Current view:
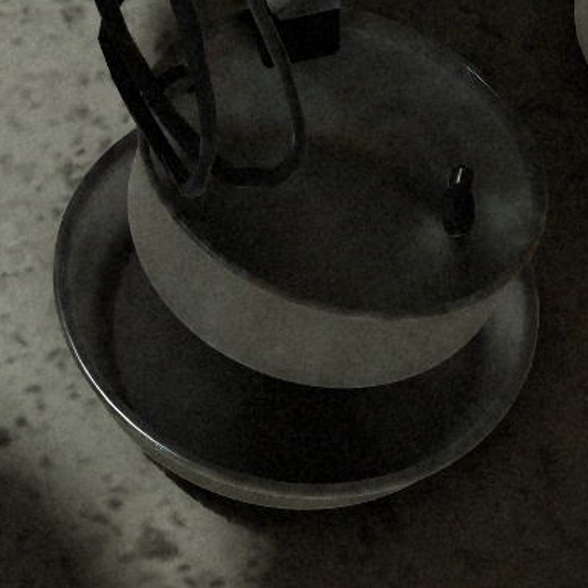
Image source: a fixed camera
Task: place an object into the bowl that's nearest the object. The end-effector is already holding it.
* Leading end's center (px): (304, 258)
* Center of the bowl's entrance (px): (298, 284)
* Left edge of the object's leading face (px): (143, 207)
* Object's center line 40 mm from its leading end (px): (342, 159)
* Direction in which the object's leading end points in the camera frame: [-0.25, 0.64, 0.72]
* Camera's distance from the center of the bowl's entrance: 107.1 cm
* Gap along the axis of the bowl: 12 mm
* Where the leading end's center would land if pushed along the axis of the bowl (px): (298, 283)
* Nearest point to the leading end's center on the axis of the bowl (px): (304, 260)
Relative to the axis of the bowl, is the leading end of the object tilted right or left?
Left
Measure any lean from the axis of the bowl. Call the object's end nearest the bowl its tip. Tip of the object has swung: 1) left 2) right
1
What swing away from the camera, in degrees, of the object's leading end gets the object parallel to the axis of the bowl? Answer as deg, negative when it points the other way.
8.2
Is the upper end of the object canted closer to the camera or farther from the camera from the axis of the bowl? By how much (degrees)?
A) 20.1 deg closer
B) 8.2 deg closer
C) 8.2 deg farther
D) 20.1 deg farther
C
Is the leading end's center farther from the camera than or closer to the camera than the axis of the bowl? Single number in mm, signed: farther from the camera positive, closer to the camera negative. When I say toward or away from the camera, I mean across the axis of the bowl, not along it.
0
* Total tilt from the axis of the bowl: 9.4 deg
